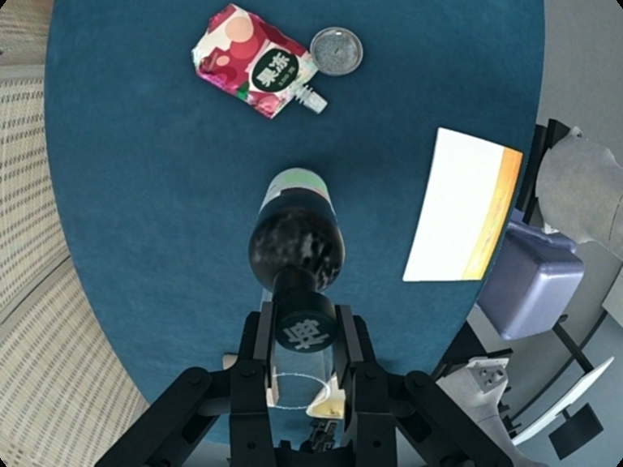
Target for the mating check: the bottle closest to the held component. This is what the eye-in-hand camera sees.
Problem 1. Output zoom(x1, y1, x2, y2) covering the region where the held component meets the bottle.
zoom(230, 250, 360, 380)
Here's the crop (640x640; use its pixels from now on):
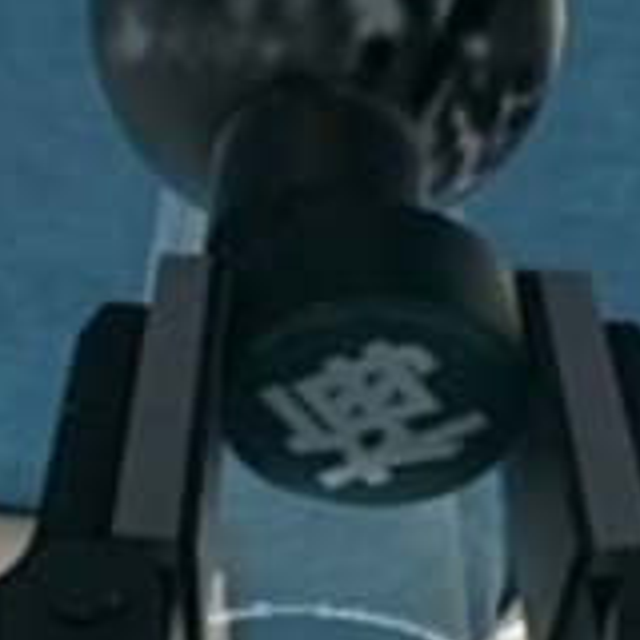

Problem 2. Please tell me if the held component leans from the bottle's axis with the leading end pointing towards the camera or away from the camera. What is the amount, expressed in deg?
Away, 2°

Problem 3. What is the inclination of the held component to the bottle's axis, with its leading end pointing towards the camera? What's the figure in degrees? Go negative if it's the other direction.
-2

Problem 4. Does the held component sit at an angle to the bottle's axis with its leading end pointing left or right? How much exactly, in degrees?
0°

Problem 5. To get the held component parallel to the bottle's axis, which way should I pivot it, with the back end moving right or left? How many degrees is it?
0°

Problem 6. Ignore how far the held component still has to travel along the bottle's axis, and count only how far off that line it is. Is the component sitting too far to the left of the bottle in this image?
No

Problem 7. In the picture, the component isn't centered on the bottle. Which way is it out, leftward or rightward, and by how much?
Rightward, 5.2 mm
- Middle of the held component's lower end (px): [369, 313]
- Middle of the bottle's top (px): [318, 270]
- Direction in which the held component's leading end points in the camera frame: [-0.04, -0.43, 0.90]
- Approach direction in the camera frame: [-0.04, -0.45, 0.89]
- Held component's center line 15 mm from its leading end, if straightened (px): [372, 422]
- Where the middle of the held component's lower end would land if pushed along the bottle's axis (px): [368, 280]
